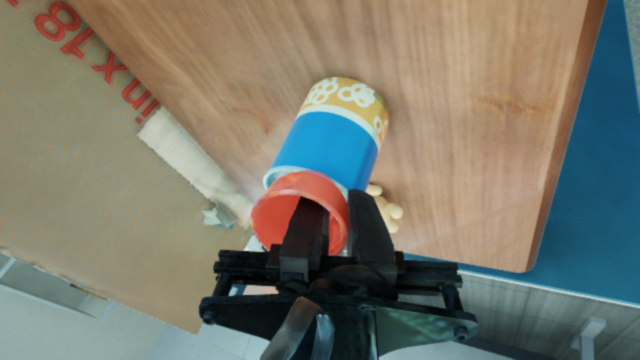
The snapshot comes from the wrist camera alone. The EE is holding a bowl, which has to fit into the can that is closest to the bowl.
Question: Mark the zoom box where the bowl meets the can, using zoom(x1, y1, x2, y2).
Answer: zoom(220, 10, 460, 250)
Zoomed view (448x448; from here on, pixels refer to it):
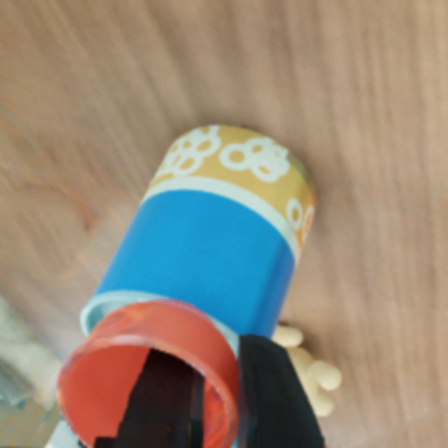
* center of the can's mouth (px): x=168, y=355
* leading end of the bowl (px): x=174, y=337
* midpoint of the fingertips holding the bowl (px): x=222, y=366
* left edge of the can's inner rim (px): x=85, y=320
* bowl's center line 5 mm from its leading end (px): x=170, y=348
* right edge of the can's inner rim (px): x=250, y=389
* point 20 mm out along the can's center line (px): x=145, y=407
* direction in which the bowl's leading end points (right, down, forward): [0.22, -0.57, 0.79]
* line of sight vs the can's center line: 65°
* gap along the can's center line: 7.9 mm
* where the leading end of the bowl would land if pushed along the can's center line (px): x=183, y=315
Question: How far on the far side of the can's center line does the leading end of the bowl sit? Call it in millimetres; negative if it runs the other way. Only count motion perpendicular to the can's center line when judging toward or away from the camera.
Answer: -29.4
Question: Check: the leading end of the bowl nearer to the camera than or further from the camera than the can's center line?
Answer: nearer
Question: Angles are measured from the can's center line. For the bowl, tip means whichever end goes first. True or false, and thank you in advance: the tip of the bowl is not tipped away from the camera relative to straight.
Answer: False
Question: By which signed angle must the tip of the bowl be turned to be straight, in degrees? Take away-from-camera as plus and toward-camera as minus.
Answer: -23°
